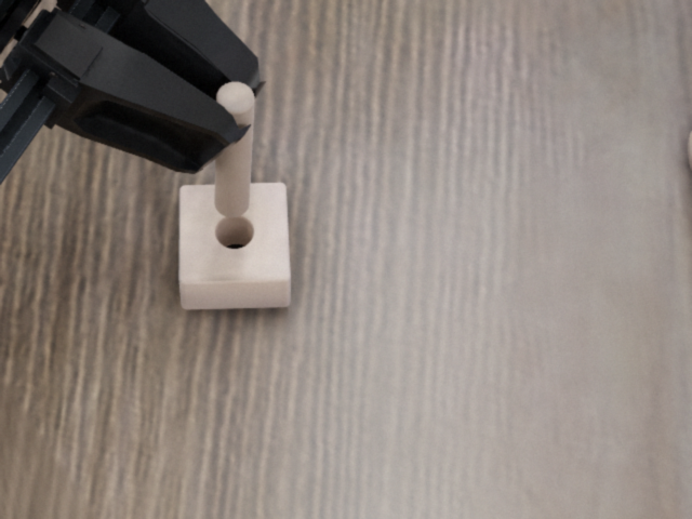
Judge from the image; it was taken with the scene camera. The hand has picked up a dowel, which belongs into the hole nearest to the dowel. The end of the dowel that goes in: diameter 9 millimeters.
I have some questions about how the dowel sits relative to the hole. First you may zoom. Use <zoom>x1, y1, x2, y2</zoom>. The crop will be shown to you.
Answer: <zoom>130, 90, 320, 280</zoom>
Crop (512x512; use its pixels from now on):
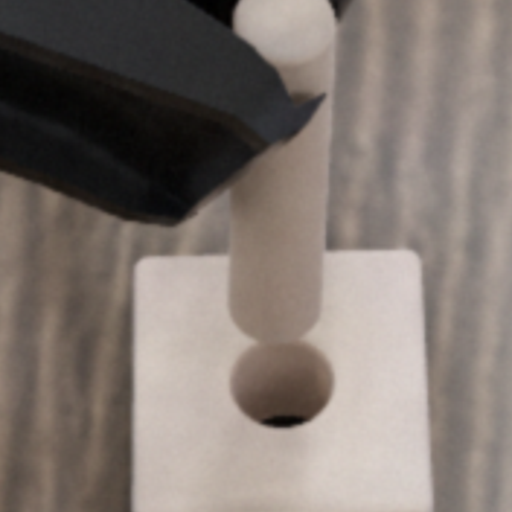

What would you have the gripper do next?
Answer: Swing the dowel's upper end 3° left, pivoting on its lower end. Then slide it straight in.
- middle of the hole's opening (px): (282, 380)
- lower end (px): (274, 304)
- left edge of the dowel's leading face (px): (227, 304)
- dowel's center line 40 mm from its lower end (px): (289, 77)
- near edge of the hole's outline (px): (283, 425)
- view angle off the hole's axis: 31°
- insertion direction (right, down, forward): [-0.03, 0.50, 0.87]
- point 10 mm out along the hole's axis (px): (280, 327)
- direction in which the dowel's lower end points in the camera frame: [-0.08, 0.47, 0.88]
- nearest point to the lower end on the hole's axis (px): (279, 301)
